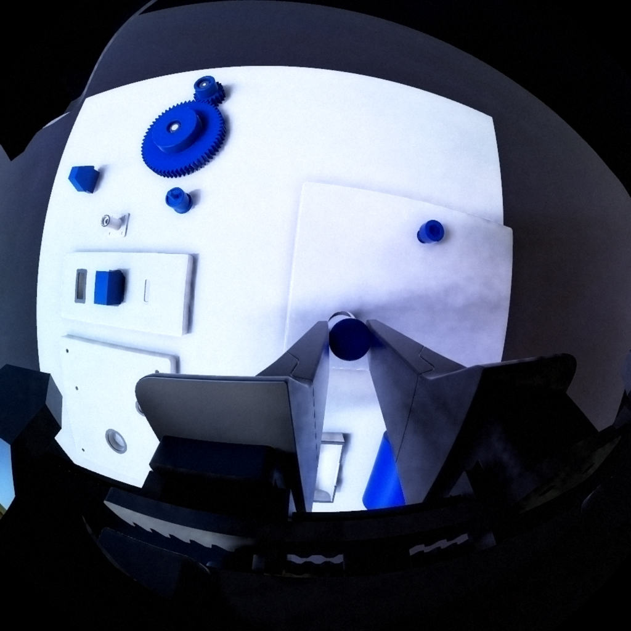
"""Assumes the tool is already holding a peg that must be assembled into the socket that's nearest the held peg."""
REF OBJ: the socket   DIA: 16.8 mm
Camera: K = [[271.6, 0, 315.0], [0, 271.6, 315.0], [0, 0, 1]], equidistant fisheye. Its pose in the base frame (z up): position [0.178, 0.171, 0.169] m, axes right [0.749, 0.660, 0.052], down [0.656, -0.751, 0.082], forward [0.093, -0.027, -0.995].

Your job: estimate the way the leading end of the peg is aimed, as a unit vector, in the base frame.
[0.09, 0.01, -1.00]
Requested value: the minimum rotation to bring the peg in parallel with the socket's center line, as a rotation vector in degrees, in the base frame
[0, 5, 0]
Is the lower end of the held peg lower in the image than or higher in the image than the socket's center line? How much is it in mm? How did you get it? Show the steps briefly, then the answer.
Leading end at [340, 329], socket at [342, 326]
Gap along the axis ≈ 3.6 mm
Pushed straight in, it lands at [339, 328]
Its miss has a component of 2.4 px down in the image
Scale that way ≈ 1.78 px/mm
Offset = 2.4 / 1.78 = 1.3 mm
=> 1.3 mm lower
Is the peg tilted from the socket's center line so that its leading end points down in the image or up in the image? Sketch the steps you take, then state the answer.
Leading end at [340, 329]
30 mm back along its center line: [345, 334]
If it were straight, that would be at [350, 338]
The difference has a component of 3.7 px up in the image
At about 2.27 px/mm, that's 3.7 / 2.27 = 1.6 mm
Its tail end leans asin(1.6 / 30) = 3° that way, so its leading end points down in the image
=> Down
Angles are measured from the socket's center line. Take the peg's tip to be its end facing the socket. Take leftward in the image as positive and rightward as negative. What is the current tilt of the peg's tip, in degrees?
-4°
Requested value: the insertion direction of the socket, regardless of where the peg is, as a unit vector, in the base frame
[0.00, 0.00, -1.00]
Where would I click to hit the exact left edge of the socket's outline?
[327, 326]
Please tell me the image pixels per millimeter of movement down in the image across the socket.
1.8
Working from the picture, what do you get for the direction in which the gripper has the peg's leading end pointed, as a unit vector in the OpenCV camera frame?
[0.02, -0.03, 1.00]
